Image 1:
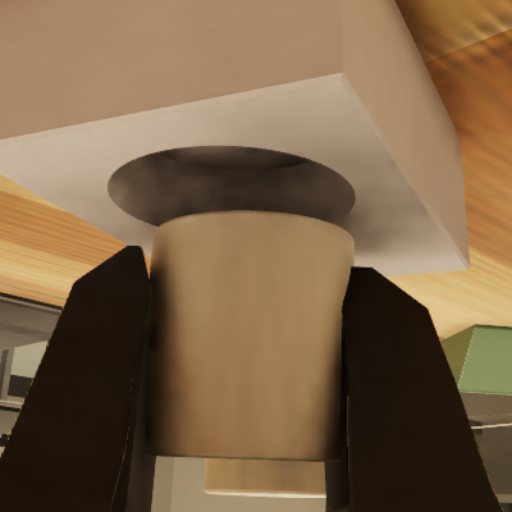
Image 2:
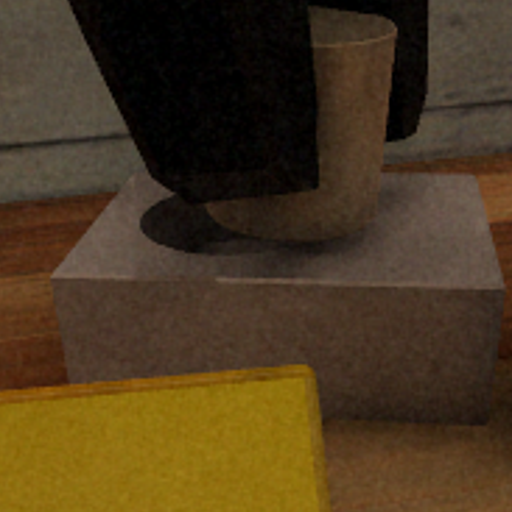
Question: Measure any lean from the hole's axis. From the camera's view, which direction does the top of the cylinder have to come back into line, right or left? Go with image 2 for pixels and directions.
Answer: Left
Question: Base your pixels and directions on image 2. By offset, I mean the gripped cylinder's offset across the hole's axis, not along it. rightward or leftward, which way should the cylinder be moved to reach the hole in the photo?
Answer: leftward
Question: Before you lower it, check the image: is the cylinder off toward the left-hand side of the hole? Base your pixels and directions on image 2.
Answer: No
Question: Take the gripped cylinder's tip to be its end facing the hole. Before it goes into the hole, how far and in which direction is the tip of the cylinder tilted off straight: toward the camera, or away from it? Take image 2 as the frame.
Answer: 2° away from the camera
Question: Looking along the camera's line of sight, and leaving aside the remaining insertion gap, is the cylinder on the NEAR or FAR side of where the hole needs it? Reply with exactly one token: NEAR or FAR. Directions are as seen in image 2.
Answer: NEAR
